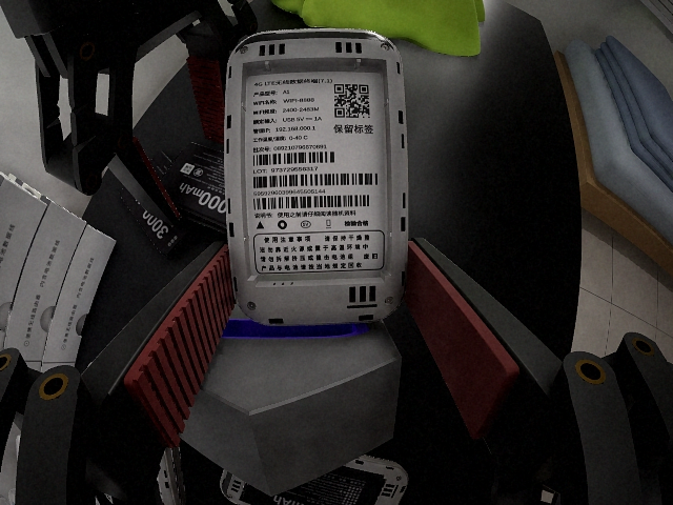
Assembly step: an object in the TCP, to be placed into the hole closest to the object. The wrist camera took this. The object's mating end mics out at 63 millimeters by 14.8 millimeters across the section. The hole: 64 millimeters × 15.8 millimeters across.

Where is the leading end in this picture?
(321, 320)

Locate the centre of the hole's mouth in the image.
(274, 328)

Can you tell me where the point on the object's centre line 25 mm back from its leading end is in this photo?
(318, 255)

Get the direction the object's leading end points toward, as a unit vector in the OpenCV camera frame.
[0.02, 0.98, 0.19]

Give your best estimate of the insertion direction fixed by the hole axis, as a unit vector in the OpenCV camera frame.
[0.02, 0.98, 0.18]

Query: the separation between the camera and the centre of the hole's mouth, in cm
11.7 cm

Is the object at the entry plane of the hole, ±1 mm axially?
No

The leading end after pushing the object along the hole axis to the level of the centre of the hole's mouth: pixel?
(321, 330)

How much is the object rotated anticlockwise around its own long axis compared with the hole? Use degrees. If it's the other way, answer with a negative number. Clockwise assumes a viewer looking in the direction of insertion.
0

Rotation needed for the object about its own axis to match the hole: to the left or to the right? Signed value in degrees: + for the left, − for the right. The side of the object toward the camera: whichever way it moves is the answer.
0

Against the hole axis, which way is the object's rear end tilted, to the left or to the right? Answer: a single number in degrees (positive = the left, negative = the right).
1

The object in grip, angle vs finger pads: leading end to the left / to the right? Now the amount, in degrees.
1° right

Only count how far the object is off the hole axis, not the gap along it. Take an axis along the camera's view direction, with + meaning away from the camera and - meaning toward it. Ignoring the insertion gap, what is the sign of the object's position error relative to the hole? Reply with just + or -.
-
